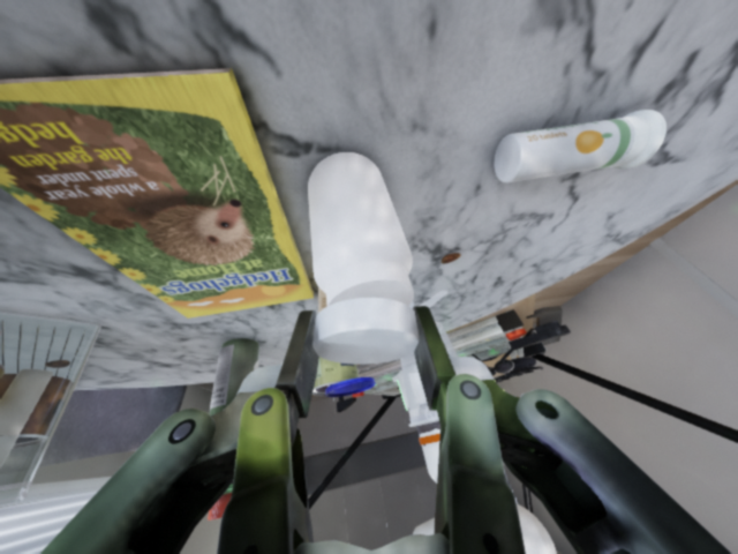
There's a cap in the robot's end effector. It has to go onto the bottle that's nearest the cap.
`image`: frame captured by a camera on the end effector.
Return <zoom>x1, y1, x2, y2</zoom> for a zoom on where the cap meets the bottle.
<zoom>290, 190, 490, 390</zoom>
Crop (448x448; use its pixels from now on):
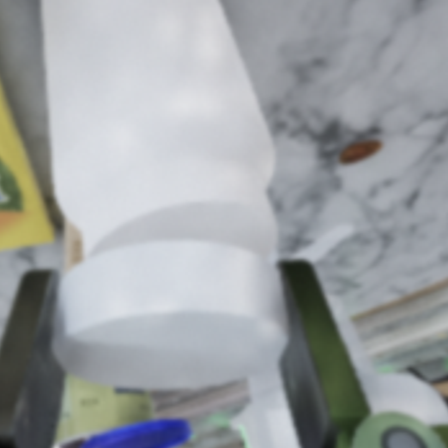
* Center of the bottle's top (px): [183, 257]
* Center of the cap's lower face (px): [171, 296]
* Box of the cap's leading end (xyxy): [57, 239, 283, 336]
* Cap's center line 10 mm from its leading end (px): [173, 343]
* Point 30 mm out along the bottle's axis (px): [215, 404]
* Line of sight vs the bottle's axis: 62°
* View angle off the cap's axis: 66°
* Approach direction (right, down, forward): [-0.19, -0.80, 0.56]
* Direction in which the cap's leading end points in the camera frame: [-0.05, -0.82, 0.57]
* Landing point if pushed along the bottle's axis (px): [166, 270]
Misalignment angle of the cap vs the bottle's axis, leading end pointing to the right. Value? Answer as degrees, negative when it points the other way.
8
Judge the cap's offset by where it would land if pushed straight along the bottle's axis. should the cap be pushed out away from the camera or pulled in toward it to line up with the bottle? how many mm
pulled in toward the camera, 4.0 mm
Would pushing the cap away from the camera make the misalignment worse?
Yes
